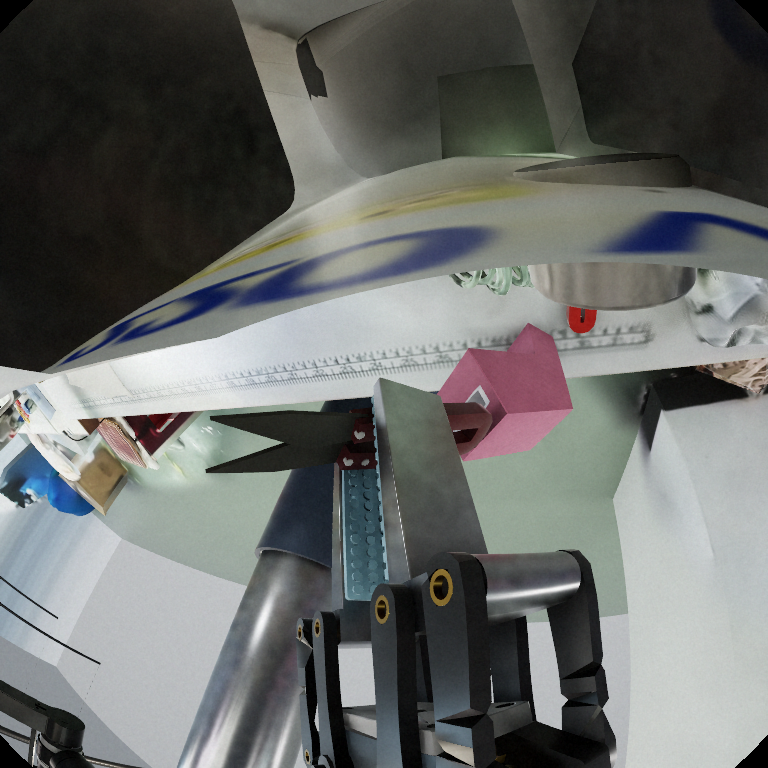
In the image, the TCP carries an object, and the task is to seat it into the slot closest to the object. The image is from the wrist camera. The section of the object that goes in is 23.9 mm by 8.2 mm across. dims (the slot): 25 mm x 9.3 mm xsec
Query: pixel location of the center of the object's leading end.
(481, 428)

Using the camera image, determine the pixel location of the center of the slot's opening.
(468, 413)

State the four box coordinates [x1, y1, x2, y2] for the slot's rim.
[451, 389, 486, 436]

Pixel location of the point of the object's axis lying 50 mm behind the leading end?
(391, 437)

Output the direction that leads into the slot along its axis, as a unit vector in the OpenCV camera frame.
[0.88, 0.01, 0.47]

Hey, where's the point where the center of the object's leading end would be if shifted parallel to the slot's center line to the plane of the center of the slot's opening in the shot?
(487, 427)

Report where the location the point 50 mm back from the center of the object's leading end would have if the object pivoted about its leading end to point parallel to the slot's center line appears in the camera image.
(380, 436)

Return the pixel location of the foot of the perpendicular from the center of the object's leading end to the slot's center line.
(461, 414)

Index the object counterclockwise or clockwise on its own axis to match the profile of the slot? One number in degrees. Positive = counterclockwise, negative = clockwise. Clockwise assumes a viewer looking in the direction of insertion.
-13

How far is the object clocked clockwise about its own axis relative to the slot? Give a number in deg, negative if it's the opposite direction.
-13

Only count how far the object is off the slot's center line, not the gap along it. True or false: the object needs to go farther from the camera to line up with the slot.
True

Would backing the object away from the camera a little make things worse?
No

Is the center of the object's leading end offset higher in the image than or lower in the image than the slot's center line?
lower

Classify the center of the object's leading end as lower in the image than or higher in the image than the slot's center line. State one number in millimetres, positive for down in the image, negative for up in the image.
7.1

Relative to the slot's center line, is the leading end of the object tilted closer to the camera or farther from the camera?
farther

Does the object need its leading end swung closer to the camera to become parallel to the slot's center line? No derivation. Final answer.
yes

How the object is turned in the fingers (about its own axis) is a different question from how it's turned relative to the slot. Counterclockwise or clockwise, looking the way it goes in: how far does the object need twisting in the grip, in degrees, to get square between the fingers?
clockwise, 14 degrees

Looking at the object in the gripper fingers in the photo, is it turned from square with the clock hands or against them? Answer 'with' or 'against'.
against
